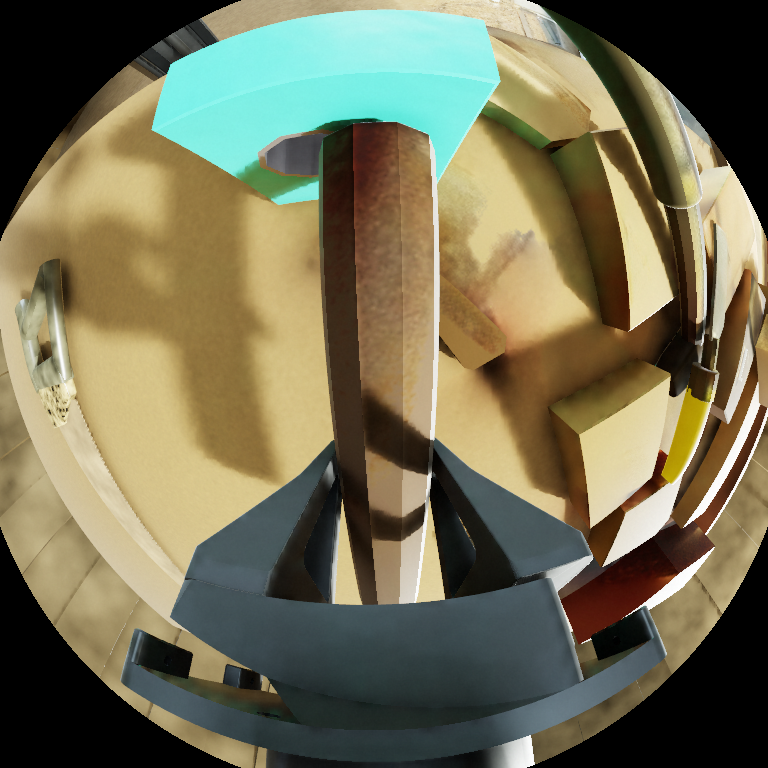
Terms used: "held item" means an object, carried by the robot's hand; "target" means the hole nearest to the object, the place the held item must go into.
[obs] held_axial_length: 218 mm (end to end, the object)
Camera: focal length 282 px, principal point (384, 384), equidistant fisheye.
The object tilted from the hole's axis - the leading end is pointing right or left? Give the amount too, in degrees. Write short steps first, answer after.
Leading end at (376, 147)
50 mm back along its center line: (380, 299)
If it were straight, that would be at (379, 299)
The difference has a component of 0.8 px right
At about 3.29 px/mm, that's 0.8 / 3.29 = 0.2 mm
Its tail end leans asin(0.2 / 50) = 0° that way
Answer: 0°
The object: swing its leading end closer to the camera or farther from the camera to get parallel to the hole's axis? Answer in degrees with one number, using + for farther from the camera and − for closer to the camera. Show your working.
If it were straight, the object would be seen about 63° from end-on
It's seen about 62° from end-on
Its tail end leans 63 - 62 = 1° closer to the camera, so its leading end points farther from the camera
Answer: -1
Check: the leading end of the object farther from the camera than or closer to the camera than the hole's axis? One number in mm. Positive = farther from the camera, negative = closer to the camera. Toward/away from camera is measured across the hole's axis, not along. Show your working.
Leading end at (376, 147), hole at (315, 157)
Gap along the axis ≈ 3.8 mm
Pushed straight in, it lands at (376, 138)
Its miss has a component of 17.7 px closer to the camera
Scale that way ≈ 1.25 px/mm
Offset = 17.7 / 1.25 = 14.2 mm
Answer: -14.2
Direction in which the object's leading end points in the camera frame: [-0.02, -0.94, -0.34]
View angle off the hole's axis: 64°
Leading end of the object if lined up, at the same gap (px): (315, 166)
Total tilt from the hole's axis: 0°
